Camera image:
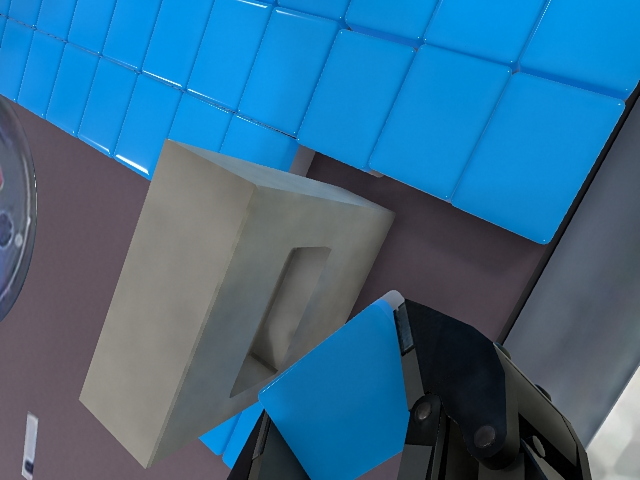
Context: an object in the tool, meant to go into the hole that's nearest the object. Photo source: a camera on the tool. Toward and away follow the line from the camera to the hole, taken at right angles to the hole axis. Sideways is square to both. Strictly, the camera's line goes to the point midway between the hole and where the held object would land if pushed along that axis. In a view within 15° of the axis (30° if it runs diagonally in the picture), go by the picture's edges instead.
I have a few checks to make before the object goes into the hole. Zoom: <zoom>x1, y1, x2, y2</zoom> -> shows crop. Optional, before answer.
<zoom>160, 180, 460, 480</zoom>
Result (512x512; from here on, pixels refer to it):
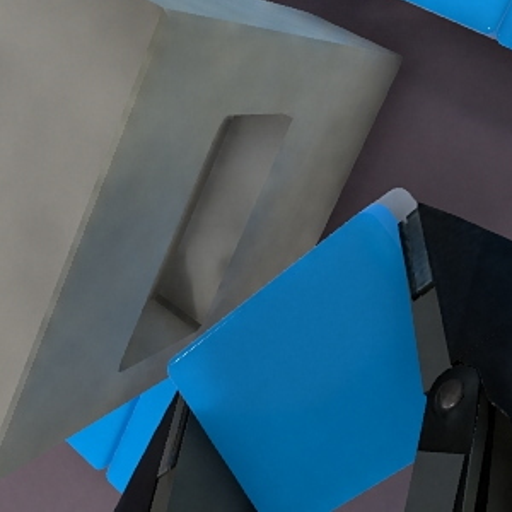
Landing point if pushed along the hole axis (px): (222, 231)
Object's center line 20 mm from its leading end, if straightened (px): (374, 332)
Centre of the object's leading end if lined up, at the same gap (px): (273, 279)
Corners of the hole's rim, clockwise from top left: (223, 115), (295, 112), (199, 329), (114, 375)

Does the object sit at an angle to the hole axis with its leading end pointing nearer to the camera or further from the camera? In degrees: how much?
Nearer, 15.3°

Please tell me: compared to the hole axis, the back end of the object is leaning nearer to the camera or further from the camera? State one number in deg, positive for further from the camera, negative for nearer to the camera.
15.3
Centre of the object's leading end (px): (284, 272)
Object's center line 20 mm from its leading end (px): (349, 361)
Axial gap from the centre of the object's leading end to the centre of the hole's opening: 15.2 mm

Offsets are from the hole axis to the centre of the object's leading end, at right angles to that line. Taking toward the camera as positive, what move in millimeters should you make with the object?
3.9 mm
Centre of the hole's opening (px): (210, 236)

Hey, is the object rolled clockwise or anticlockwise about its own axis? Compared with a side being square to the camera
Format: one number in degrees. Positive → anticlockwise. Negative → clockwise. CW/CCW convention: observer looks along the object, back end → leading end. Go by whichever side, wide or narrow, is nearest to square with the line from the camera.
27.4
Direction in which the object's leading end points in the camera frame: [-0.60, -0.78, 0.21]
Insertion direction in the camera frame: [-0.80, -0.44, 0.40]
